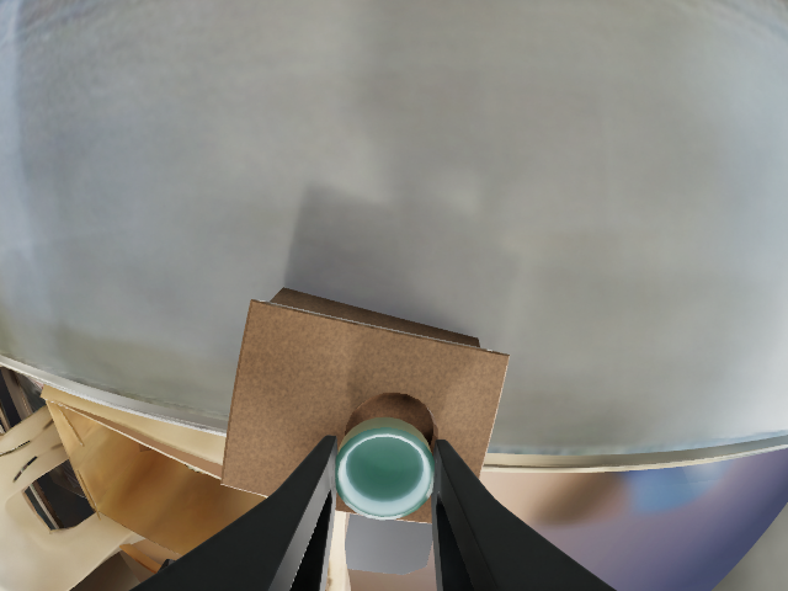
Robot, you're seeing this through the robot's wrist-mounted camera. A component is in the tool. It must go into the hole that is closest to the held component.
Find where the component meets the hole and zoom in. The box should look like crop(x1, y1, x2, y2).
crop(320, 380, 500, 560)
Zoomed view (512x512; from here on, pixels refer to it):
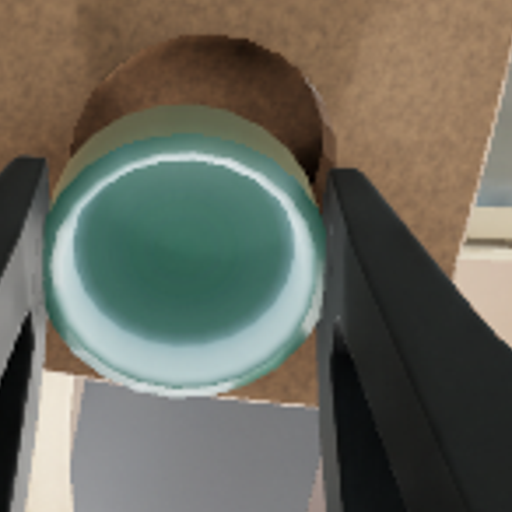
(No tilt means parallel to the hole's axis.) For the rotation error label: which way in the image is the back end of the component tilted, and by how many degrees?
Left, 5°
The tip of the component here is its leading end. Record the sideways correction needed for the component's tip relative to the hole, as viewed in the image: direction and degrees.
Left, 5°
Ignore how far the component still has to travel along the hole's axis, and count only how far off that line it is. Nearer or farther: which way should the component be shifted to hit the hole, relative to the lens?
Nearer
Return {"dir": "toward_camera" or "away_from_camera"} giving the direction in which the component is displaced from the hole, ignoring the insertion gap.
{"dir": "away_from_camera"}
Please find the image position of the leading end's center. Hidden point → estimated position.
(183, 231)
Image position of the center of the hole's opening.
(204, 164)
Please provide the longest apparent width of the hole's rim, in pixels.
269
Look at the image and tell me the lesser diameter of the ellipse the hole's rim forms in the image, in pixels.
249
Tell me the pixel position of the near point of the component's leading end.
(143, 108)
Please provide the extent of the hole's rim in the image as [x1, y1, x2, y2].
[69, 34, 336, 286]
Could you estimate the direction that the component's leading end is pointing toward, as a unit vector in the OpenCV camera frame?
[-0.03, 0.05, 1.00]
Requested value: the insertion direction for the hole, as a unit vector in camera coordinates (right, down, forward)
[-0.12, 0.04, 0.99]
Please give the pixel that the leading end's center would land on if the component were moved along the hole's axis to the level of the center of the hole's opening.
(175, 203)
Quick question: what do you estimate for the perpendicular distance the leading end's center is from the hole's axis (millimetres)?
5.6
